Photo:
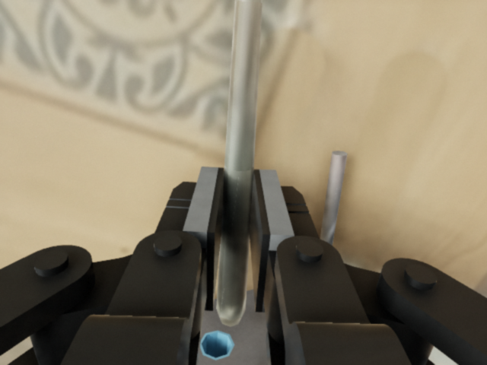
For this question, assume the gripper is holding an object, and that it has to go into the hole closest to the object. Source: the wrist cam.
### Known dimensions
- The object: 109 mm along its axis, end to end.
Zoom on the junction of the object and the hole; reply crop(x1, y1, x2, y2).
crop(160, 210, 310, 360)
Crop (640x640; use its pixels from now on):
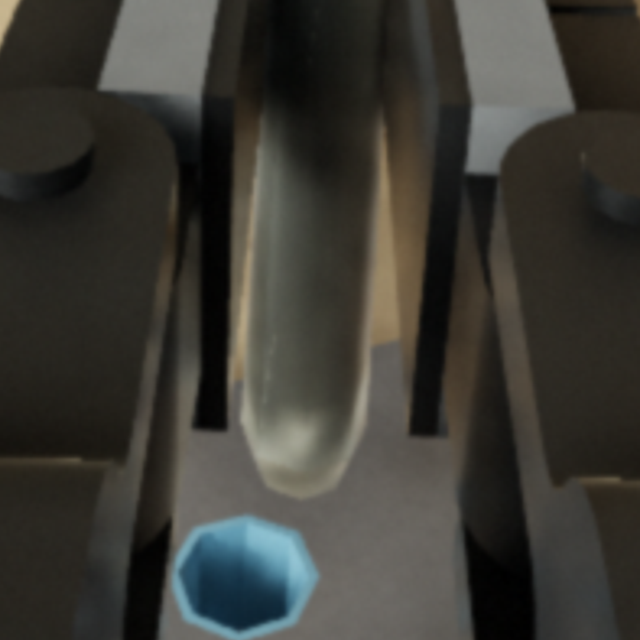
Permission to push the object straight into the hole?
No. Move the object 4.4 mm left and 4.4 mm to the near side. Then slide it straight in.
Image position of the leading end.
[301, 462]
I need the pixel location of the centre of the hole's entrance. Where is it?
[243, 574]
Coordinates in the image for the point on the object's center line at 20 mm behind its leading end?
[312, 276]
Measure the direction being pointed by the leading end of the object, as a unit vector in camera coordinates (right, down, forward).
[-0.06, 0.91, 0.41]
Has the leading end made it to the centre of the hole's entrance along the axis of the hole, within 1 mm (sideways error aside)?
No
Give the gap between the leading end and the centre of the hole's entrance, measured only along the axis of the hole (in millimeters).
8.6
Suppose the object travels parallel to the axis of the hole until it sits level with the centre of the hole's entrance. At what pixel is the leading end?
[296, 534]
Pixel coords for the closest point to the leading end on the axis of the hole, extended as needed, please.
[246, 500]
